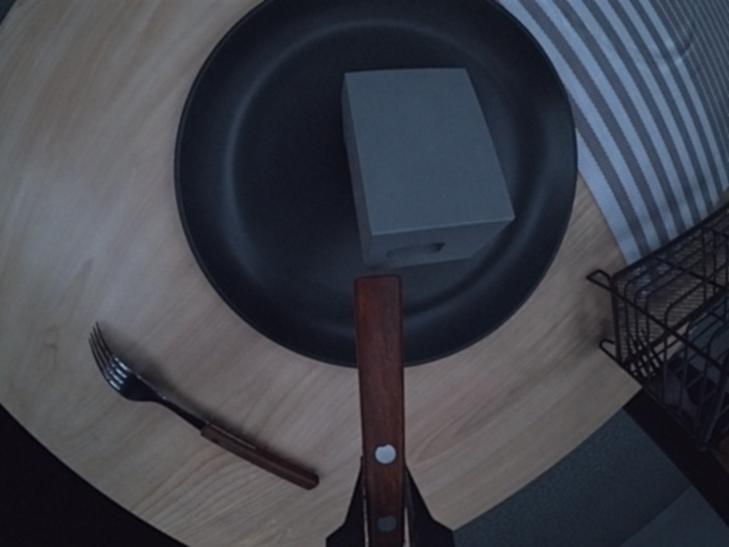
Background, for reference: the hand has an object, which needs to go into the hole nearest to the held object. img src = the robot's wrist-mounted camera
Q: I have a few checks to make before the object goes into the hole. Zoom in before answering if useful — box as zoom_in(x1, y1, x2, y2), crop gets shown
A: zoom_in(230, 220, 510, 500)
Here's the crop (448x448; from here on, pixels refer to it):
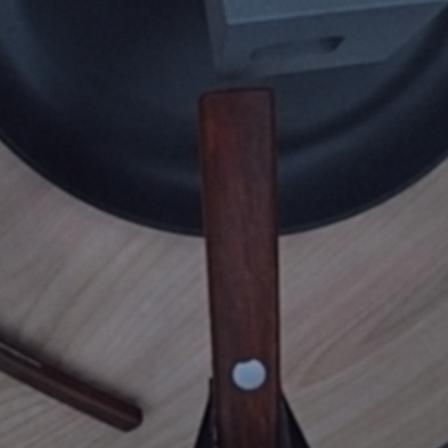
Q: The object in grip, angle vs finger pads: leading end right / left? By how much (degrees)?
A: 0°
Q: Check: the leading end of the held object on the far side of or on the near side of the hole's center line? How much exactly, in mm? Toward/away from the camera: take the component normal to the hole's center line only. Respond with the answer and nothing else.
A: 8 mm to the far side
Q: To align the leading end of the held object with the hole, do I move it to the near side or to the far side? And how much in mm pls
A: 8 mm to the near side
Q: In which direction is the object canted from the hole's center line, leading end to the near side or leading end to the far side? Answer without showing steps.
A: far side
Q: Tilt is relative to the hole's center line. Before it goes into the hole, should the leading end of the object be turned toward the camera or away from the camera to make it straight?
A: toward
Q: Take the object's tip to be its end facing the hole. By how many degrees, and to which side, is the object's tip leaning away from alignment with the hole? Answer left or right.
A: 6 degrees, right
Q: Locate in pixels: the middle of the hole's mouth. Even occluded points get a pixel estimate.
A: (295, 49)
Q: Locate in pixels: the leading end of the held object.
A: (235, 91)
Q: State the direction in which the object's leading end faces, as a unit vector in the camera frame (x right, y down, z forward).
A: [-0.03, -0.97, 0.23]
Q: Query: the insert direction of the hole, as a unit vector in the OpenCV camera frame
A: [-0.14, -0.97, 0.21]
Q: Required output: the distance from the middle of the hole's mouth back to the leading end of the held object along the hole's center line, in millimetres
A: 5
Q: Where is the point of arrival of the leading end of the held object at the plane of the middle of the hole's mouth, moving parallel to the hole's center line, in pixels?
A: (231, 69)
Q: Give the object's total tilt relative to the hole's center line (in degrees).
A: 6
